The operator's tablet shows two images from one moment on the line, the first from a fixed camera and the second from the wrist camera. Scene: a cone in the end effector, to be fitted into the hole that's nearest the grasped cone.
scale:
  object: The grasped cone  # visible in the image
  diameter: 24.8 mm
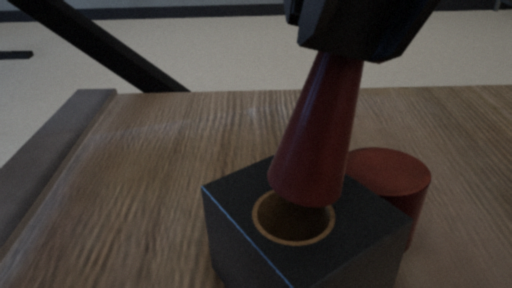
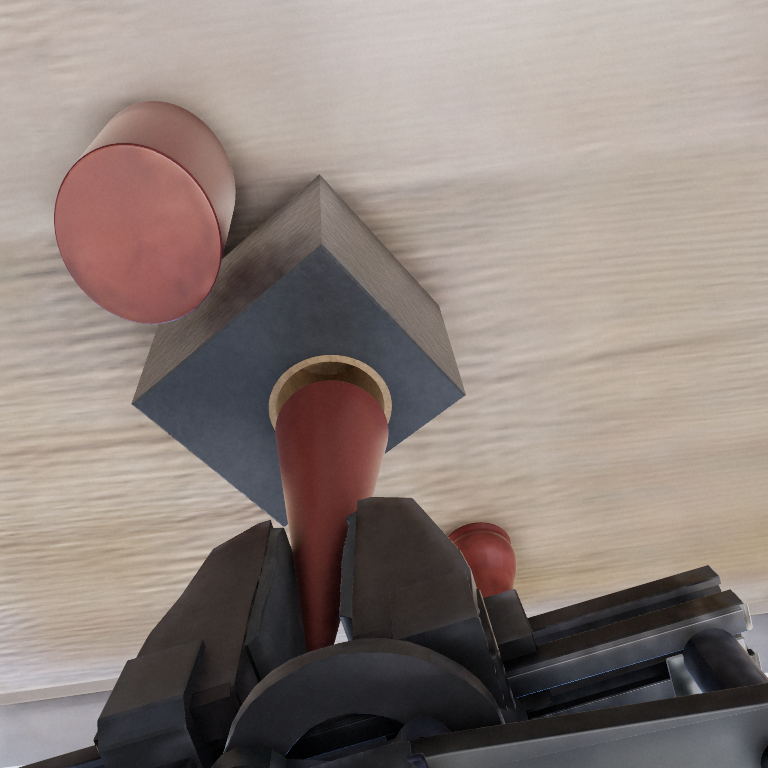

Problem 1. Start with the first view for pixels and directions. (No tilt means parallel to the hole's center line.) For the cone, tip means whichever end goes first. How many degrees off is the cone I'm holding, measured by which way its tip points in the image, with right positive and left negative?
-10°
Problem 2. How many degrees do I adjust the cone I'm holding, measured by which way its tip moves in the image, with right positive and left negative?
10°
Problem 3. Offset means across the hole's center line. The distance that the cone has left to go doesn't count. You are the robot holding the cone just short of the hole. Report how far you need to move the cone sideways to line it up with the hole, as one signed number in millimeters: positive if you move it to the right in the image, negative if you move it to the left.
-3.0 mm
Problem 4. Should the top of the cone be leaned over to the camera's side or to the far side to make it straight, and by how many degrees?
To the camera's side, 3 degrees.
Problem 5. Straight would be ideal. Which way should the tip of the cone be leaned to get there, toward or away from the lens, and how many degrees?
Away from the lens, 3°
